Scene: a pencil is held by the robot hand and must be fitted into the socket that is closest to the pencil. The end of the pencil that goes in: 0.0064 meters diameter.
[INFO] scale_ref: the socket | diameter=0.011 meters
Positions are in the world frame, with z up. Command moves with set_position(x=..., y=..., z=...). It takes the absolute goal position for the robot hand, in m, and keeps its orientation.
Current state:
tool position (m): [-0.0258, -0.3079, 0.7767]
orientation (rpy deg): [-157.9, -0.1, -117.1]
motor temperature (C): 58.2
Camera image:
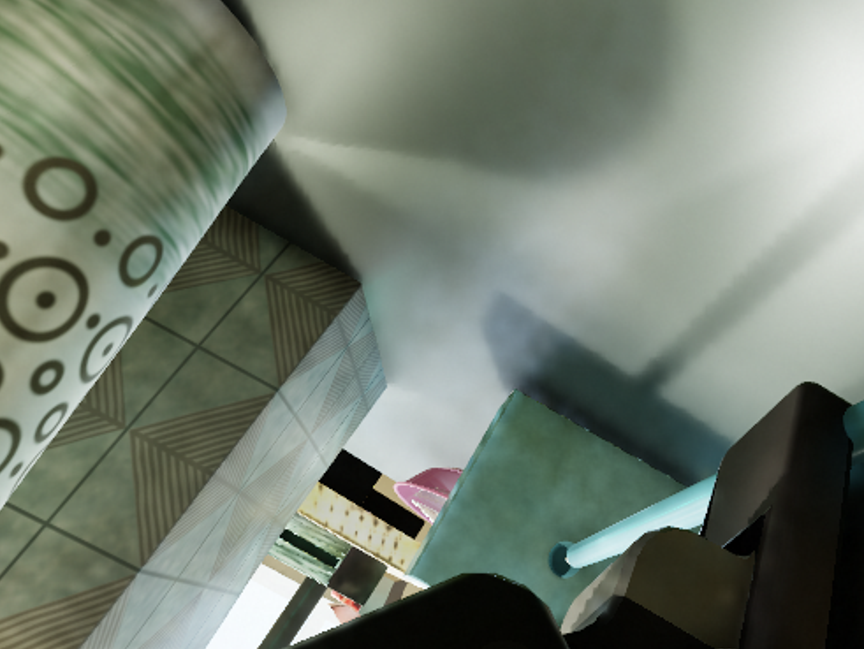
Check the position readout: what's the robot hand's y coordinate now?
-0.3079

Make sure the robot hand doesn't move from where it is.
set_position(x=-0.0258, y=-0.3079, z=0.7767)
